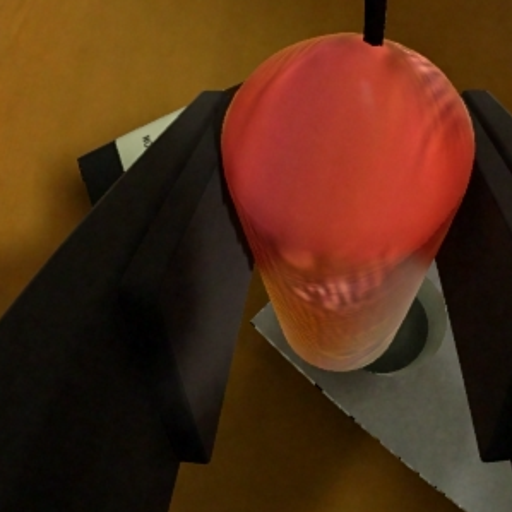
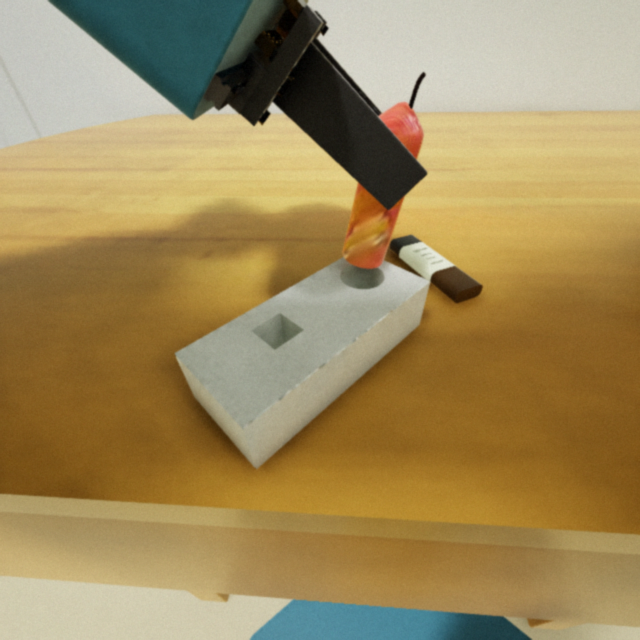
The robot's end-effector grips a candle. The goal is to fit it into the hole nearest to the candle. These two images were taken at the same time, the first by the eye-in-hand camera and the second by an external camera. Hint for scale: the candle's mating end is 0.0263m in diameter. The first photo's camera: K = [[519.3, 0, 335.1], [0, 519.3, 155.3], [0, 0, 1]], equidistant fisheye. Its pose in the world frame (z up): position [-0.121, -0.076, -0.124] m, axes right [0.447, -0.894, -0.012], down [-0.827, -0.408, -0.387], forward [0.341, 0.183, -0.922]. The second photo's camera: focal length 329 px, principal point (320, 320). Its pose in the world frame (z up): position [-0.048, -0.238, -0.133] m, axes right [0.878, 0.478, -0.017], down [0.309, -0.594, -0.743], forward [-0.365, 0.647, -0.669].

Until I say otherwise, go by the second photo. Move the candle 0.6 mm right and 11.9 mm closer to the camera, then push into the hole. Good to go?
Not yet. Swing the candle's back end 10 degrees left, pivoting on its leading end. Then make that move, and push it straight in.
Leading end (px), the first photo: (339, 314)
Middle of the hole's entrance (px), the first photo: (390, 319)
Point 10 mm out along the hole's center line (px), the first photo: (394, 315)
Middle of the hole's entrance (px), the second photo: (362, 275)
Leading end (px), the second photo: (362, 256)
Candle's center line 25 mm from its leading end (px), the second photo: (373, 219)
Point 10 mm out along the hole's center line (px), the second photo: (363, 261)
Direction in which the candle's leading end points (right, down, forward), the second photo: [-0.15, 0.72, 0.67]
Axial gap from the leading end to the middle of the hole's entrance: 6.1 mm
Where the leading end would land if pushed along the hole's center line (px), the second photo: (362, 265)
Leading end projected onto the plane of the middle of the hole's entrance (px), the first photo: (339, 317)
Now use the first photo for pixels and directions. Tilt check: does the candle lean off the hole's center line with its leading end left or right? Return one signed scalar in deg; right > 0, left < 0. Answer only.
-1
